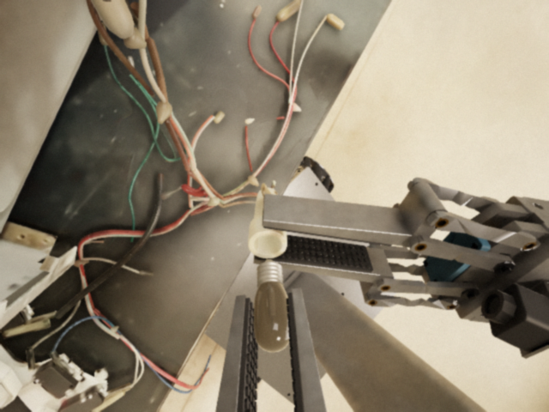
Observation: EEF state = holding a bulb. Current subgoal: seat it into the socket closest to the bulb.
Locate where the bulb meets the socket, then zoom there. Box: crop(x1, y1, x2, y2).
crop(190, 220, 360, 390)
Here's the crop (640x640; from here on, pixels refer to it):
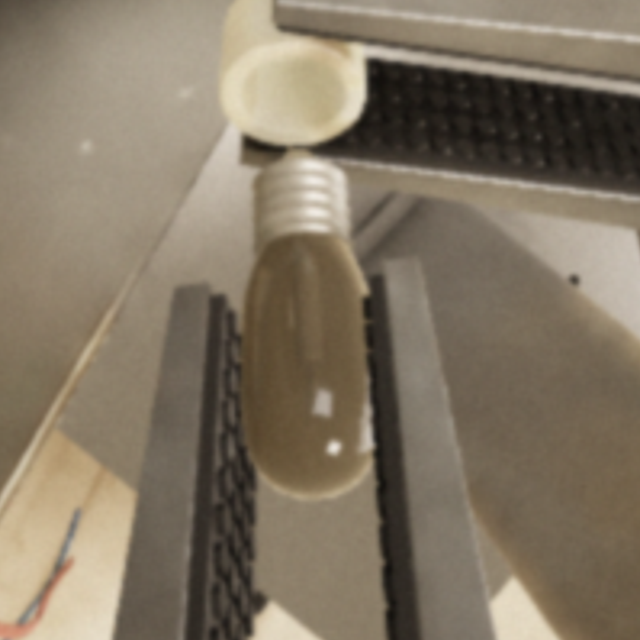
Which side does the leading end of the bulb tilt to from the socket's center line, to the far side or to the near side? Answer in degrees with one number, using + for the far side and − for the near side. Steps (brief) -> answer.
If it were straight, the bulb would be seen about 48° from end-on
It's seen about 57° from end-on
Its tail end leans 57 - 48 = 9° to the far side, so its leading end points to the near side
=> -9
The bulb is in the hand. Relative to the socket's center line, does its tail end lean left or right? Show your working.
Leading end at (297, 154)
30 mm back along its center line: (309, 358)
If it were straight, that would be at (297, 341)
The difference has a component of 11.8 px right
At about 8.0 px/mm, that's 11.8 / 8.0 = 1.5 mm
Its tail end leans asin(1.5 / 30) = 3° that way, so its leading end points left
=> Right
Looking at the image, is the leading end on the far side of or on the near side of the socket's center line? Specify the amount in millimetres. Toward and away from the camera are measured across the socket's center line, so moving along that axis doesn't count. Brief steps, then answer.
Leading end at (297, 154), socket at (292, 97)
Gap along the axis ≈ 3.6 mm
Pushed straight in, it lands at (297, 136)
Its miss has a component of 38.7 px to the far side
Scale that way ≈ 4.75 px/mm
Offset = 38.7 / 4.75 = 8.1 mm
=> Far side, 8.1 mm
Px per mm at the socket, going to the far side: 4.9
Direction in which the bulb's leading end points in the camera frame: [-0.07, -0.71, 0.70]
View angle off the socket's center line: 45°
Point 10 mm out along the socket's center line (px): (292, 150)
